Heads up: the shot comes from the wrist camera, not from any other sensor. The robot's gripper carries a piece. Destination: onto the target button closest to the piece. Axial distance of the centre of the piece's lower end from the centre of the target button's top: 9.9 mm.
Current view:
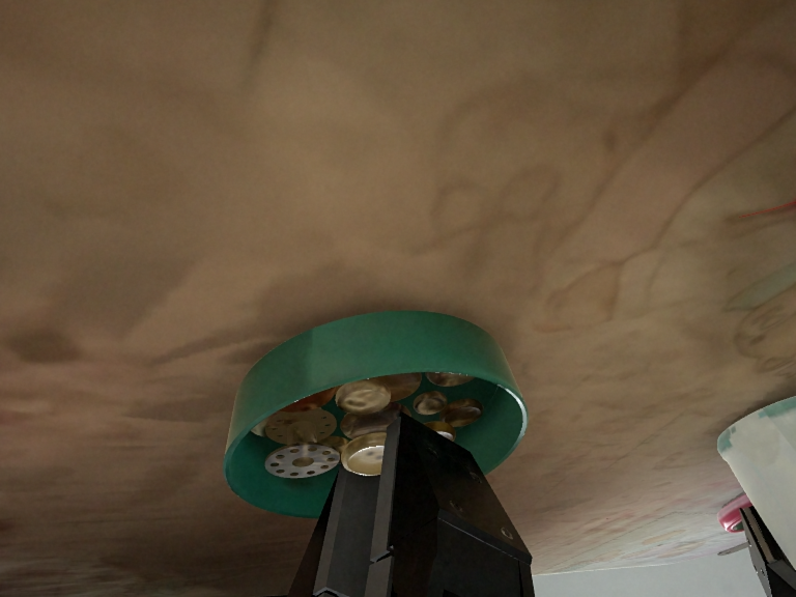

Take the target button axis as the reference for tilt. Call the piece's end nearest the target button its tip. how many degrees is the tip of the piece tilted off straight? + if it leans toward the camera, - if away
-4°
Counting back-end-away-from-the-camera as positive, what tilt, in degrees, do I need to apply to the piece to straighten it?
4 degrees
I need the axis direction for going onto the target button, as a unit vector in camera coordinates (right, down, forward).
[-0.17, -0.72, 0.68]
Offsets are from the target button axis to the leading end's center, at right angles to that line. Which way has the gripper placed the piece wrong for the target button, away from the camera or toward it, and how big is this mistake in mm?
Toward the camera, 5.7 mm.
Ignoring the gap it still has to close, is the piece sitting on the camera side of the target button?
Yes
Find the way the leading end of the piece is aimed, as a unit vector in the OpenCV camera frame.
[-0.09, -0.68, 0.73]
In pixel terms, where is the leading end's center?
(375, 447)
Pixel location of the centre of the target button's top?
(376, 425)
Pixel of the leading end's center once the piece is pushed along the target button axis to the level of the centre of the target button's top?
(370, 417)
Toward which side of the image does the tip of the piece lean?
Right
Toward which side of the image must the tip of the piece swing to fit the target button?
Left
